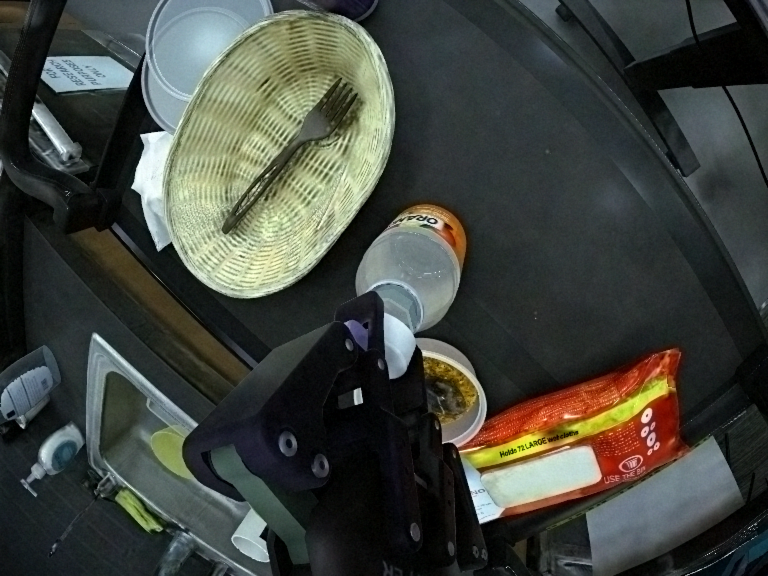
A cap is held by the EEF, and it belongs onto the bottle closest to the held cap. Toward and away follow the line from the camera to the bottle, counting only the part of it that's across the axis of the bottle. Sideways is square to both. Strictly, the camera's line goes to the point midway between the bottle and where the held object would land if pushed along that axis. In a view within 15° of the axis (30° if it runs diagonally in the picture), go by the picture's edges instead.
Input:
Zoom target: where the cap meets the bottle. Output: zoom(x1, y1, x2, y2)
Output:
zoom(330, 250, 460, 380)
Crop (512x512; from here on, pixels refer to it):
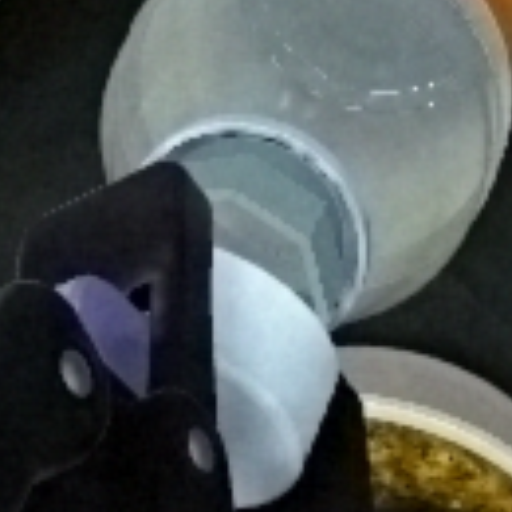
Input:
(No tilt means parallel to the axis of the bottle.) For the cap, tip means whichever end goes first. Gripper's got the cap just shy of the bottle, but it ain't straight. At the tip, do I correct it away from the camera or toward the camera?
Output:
Away
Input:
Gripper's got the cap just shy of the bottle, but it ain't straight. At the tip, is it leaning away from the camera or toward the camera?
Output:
Toward
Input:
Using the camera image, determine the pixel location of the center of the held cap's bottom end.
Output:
(199, 333)
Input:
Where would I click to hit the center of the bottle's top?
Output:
(215, 293)
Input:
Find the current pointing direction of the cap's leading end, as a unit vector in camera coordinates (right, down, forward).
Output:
[0.35, -0.68, 0.65]
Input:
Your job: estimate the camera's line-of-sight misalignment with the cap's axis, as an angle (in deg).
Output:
56°
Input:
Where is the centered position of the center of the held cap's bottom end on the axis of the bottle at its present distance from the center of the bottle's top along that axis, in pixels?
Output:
(196, 331)
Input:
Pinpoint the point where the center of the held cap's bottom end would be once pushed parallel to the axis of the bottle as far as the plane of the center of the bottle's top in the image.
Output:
(217, 295)
